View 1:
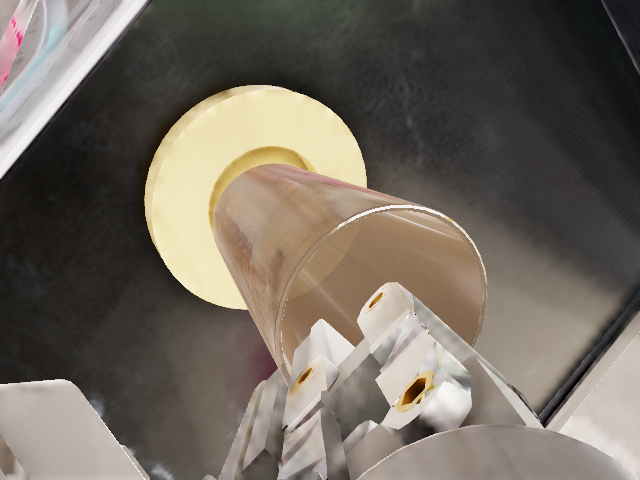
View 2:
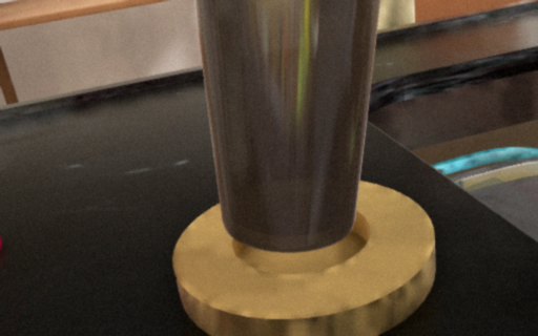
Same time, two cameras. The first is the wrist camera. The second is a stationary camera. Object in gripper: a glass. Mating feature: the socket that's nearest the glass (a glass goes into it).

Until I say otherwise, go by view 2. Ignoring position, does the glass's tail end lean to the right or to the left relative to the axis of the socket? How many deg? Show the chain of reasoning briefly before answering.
Leading end at (288, 221)
50 mm back along its center line: (287, 97)
If it were straight, that would be at (270, 99)
The difference has a component of 17.0 px to the right
At about 2.8 px/mm, that's 17.0 / 2.8 = 6.1 mm
Its tail end leans asin(6.1 / 50) = 7° that way, so its leading end points to the left
Final answer: 7 degrees right
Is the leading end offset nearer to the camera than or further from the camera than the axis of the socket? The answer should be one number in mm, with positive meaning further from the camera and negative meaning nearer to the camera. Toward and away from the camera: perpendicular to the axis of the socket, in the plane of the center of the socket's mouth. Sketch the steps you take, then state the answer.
View 2: leading end at (288, 221), socket at (300, 233)
View 1: leading end at (270, 221), socket at (268, 206)
Let g be the gap along the axis, d the offset away from view 2's camera, and s the offset to the right in view 2
s ≈ -4.0 mm
In view 2 it looks 5.3 mm out along the axis: 0.86 g + 0.51 d + 0.01 s = 5.3
In view 1 it looks 4.4 mm across the axis (down is positive): 0.97 d - 0.23 s = 4.4
Solving: g = 4.1 mm, d = 3.6 mm
Final answer: 3.6
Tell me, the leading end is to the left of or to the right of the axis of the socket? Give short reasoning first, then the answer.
Leading end at (288, 221), socket at (300, 233)
Gap along the axis ≈ 4.1 mm
Pushed straight in, it lands at (289, 230)
Its miss has a component of 10.3 px to the left
Scale that way ≈ 2.56 px/mm
Offset = 10.3 / 2.56 = 4.0 mm
Final answer: Left
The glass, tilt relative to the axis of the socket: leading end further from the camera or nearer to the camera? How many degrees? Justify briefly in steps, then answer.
If it were straight, the glass would be seen about 61° from end-on
It's seen about 62° from end-on
Its tail end leans 62 - 61 = 1° further from the camera, so its leading end points nearer to the camera
Final answer: 1 degree nearer
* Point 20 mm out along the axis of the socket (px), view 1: (286, 221)
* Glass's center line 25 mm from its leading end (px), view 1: (288, 236)
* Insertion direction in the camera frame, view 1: [-0.44, -0.35, 0.83]
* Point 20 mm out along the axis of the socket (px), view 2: (294, 187)
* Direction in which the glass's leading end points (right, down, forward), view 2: [0.02, 0.92, 0.39]
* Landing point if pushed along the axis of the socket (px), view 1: (266, 218)
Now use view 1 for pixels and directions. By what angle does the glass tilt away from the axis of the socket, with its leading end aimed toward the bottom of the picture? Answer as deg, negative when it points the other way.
5
